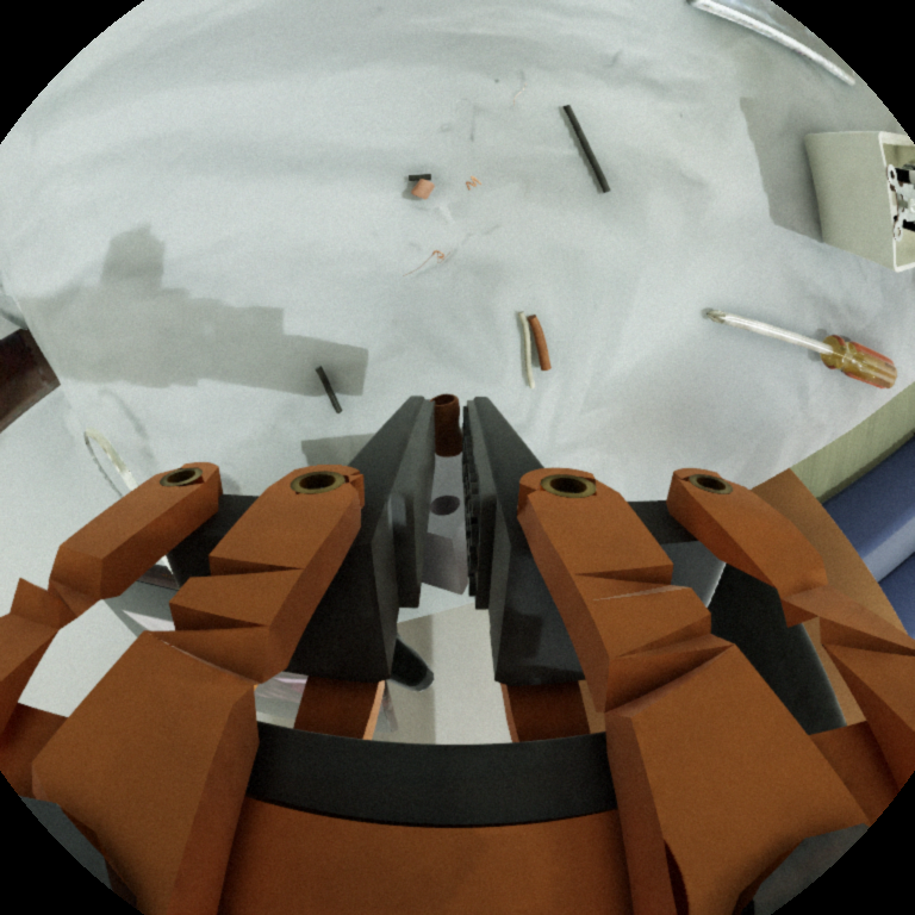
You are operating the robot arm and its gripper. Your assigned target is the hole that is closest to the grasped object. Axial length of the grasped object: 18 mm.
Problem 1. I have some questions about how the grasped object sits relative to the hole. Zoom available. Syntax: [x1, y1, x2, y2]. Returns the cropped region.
[360, 340, 580, 560]
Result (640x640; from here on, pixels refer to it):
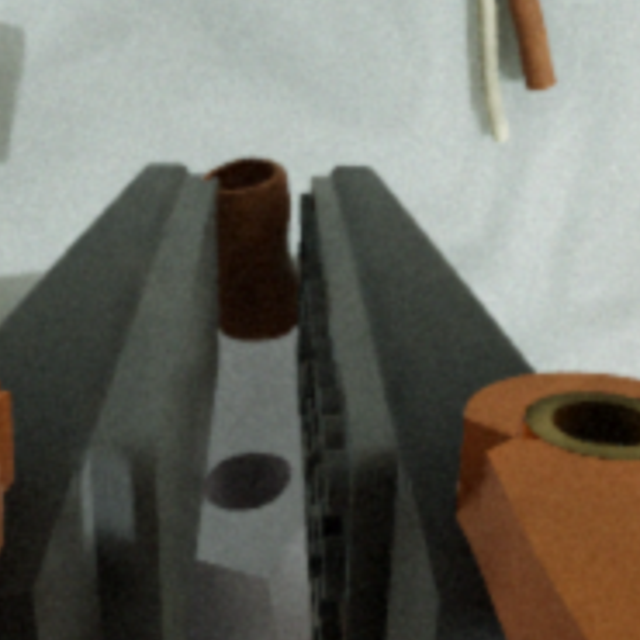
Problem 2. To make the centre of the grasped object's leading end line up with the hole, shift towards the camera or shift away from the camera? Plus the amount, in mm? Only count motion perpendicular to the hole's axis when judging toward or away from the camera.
4.5 mm away
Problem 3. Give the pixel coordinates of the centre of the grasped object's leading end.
(262, 324)
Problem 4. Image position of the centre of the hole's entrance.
(247, 480)
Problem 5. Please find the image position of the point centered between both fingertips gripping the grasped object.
(258, 277)
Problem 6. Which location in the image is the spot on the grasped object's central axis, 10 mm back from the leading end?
(252, 241)
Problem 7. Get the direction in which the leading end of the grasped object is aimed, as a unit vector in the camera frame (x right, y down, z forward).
[0.09, 0.81, 0.58]
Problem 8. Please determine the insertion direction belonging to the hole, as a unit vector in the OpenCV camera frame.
[0.11, 0.81, 0.57]
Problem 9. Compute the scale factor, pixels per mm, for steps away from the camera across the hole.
5.5
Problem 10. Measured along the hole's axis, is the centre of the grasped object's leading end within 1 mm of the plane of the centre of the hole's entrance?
No
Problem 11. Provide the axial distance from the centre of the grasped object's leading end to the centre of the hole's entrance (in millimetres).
24.9
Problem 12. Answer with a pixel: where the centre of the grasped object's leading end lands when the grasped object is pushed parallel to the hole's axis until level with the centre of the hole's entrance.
(288, 500)
